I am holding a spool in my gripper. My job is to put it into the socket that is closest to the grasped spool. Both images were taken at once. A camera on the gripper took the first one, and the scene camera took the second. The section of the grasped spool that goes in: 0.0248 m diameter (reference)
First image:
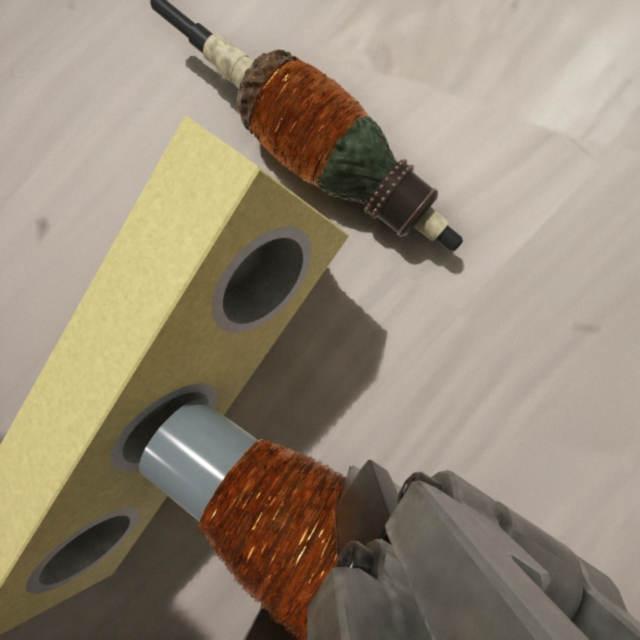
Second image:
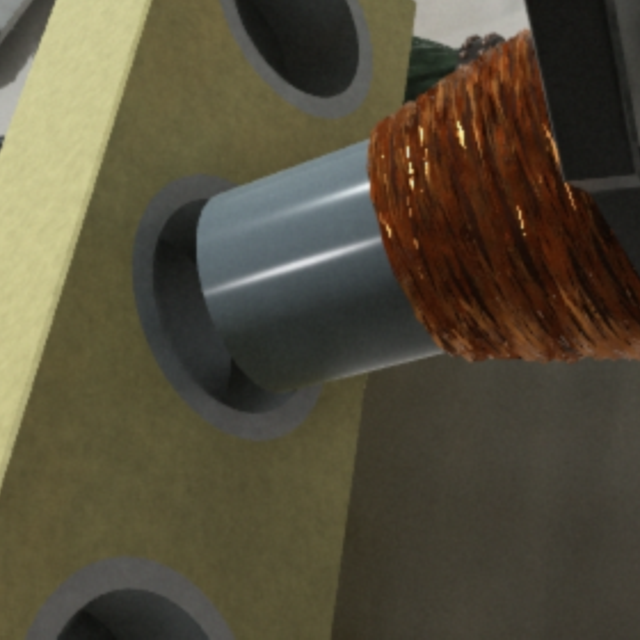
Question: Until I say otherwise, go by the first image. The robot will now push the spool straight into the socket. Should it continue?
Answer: Not yet. Tilt the spool's back end 12° left and 4° toward the camera, pivoting on its leading end. Then slide it straight in.
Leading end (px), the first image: (174, 436)
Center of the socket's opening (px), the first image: (168, 427)
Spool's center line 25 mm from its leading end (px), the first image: (243, 489)
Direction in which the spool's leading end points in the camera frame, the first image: [-0.83, -0.50, 0.24]
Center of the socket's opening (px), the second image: (234, 303)
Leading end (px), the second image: (254, 291)
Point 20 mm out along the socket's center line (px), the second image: (366, 255)
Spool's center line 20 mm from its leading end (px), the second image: (411, 243)
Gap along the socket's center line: 3.7 mm
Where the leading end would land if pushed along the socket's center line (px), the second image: (232, 299)
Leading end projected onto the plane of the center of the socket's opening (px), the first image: (167, 427)
